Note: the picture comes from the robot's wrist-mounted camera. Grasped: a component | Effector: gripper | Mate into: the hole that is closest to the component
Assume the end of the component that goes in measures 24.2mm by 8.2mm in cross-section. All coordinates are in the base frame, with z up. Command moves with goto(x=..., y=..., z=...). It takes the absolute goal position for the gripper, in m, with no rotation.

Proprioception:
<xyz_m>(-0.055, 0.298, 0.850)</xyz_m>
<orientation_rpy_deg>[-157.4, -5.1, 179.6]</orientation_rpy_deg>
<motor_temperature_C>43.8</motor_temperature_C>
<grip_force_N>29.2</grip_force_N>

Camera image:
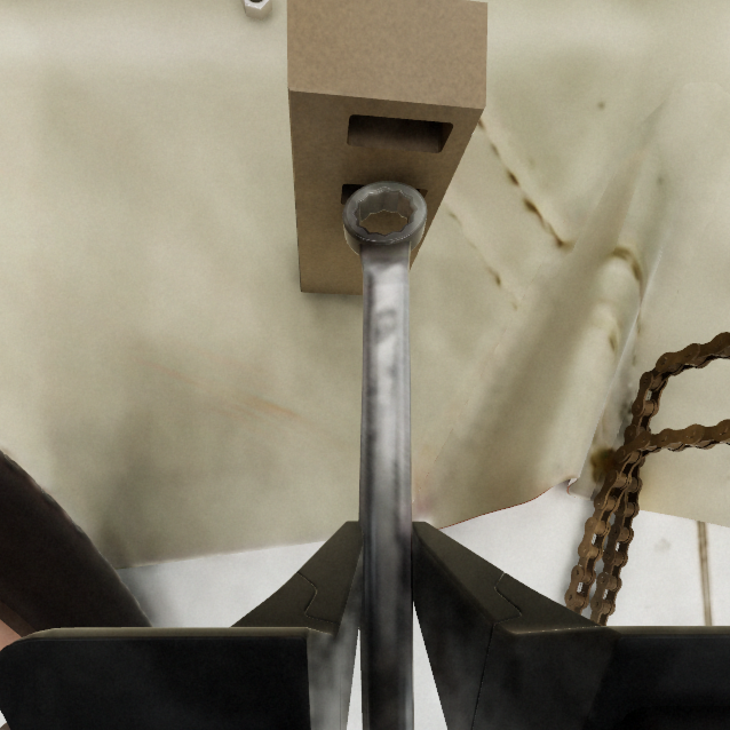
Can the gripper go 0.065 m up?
goto(x=-0.055, y=0.298, z=0.915)
